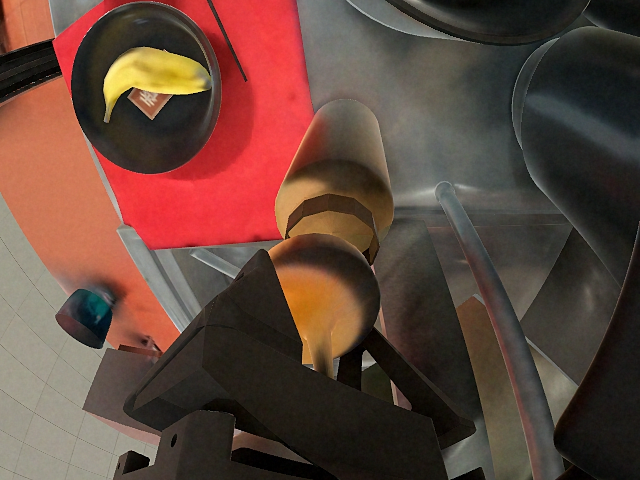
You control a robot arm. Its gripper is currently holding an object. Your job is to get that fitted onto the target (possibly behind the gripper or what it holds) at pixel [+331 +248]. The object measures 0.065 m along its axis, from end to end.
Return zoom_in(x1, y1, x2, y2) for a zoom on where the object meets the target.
zoom_in(140, 140, 430, 430)
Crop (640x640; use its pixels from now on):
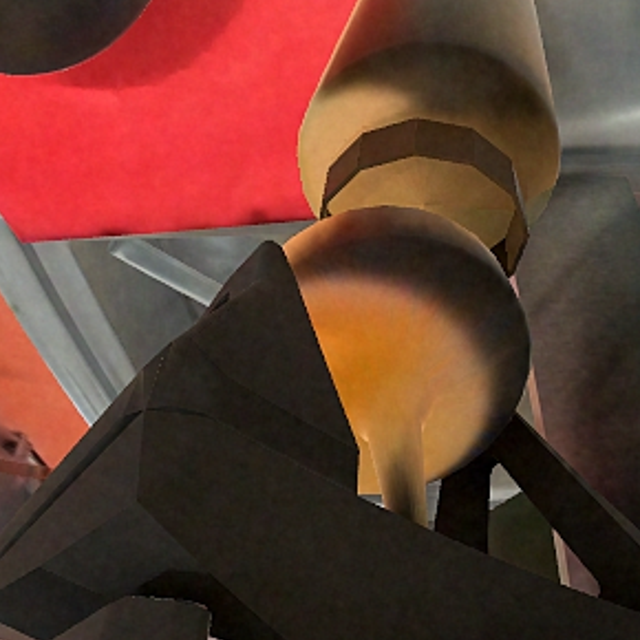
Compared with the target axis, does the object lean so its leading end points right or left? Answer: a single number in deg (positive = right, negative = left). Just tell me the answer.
-11
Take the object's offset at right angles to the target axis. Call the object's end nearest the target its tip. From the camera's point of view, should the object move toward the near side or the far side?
Toward the far side.
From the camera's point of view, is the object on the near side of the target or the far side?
The near side.
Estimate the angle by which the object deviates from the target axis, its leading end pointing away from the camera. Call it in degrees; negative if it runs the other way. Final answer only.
+19
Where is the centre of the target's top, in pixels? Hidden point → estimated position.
(422, 240)
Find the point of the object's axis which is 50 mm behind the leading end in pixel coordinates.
(427, 504)
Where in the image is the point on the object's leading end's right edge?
(516, 331)
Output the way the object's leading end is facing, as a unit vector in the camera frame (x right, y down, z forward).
[-0.17, -0.36, 0.92]
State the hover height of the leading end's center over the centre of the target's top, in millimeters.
36 mm
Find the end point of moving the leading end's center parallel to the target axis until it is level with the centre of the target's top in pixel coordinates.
(388, 230)
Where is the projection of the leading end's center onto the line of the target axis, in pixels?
(420, 349)
